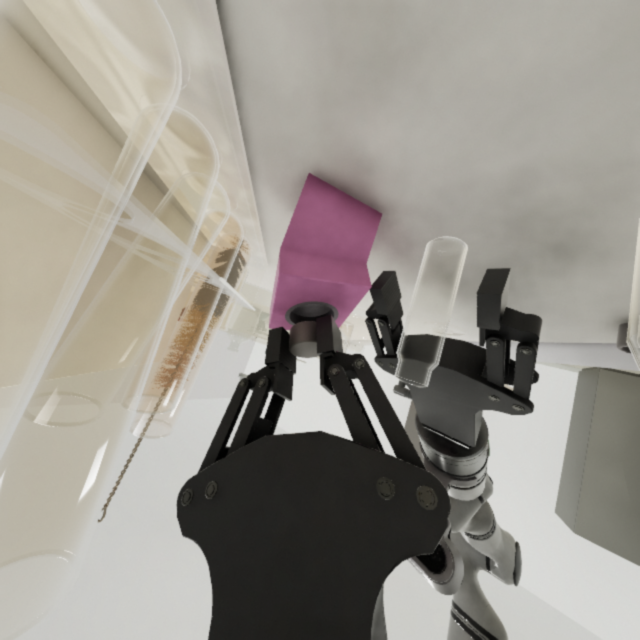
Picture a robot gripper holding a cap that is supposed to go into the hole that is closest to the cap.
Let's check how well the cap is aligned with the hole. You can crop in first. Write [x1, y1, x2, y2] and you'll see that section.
[260, 290, 360, 390]
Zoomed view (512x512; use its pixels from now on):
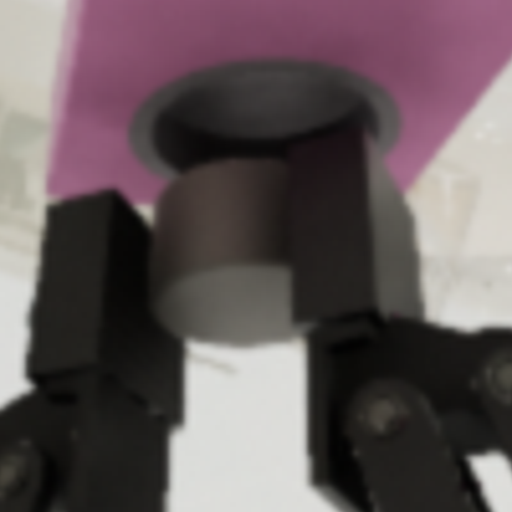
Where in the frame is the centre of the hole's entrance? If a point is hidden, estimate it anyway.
(266, 136)
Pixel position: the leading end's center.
(247, 207)
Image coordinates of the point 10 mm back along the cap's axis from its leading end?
(248, 290)
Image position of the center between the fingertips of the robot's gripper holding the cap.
(237, 208)
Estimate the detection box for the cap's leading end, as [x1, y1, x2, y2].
[154, 155, 340, 253]
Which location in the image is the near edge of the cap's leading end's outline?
(244, 154)
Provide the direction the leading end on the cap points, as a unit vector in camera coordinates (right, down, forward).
[-0.04, -0.83, 0.56]
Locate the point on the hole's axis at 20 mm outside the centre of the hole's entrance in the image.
(274, 303)
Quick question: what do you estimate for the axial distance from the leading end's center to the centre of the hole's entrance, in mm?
9 mm
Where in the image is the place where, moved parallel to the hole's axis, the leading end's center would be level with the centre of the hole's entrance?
(244, 137)
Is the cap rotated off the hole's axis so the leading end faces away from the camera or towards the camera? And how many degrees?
away, 5°
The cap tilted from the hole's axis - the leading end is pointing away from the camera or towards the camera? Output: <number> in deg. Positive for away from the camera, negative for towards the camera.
5
